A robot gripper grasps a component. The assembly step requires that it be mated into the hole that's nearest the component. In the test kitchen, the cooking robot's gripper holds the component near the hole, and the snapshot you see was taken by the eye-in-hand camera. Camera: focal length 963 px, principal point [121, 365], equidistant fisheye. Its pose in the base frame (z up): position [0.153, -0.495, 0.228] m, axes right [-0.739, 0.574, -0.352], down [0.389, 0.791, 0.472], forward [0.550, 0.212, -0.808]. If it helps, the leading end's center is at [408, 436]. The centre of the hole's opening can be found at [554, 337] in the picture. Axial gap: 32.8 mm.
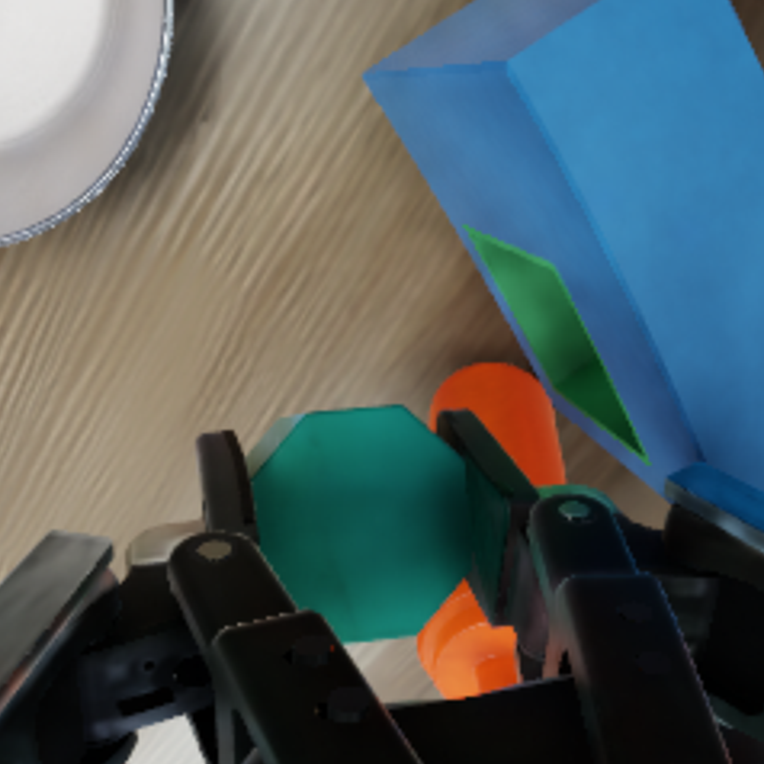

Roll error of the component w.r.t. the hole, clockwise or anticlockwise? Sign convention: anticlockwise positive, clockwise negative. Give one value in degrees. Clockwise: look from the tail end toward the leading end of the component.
+16.2
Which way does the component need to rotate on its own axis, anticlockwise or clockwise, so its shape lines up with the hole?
clockwise
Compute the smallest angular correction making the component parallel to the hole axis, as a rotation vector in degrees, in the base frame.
[5, 14, -12]
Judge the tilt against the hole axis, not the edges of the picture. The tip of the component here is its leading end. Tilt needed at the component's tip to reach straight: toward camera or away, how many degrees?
Toward, 7.8°
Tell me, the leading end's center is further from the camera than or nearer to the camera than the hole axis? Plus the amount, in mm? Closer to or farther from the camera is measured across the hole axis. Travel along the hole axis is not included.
Unclear from this view: somewhere between 6.0 mm nearer and 6.0 mm further. A closer look or another angle would help.
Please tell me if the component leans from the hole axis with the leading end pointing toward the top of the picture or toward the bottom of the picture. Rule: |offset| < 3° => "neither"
up
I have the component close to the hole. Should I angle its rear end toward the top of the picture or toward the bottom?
Top
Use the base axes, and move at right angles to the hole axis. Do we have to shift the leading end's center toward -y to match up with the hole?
no
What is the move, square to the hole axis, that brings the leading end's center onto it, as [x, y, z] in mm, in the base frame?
[1.0, 1.4, -2.3]
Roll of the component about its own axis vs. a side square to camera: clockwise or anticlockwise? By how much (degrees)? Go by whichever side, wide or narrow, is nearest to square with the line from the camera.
10.9° clockwise
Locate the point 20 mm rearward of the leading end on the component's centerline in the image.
[336, 522]
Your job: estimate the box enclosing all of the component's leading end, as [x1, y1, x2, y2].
[348, 397, 480, 472]
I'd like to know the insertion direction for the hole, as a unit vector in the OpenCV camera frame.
[0.82, -0.55, -0.17]
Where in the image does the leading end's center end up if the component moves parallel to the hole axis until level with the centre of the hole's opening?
[556, 335]
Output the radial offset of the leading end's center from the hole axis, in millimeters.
2.8
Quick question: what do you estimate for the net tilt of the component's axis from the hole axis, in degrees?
19.2
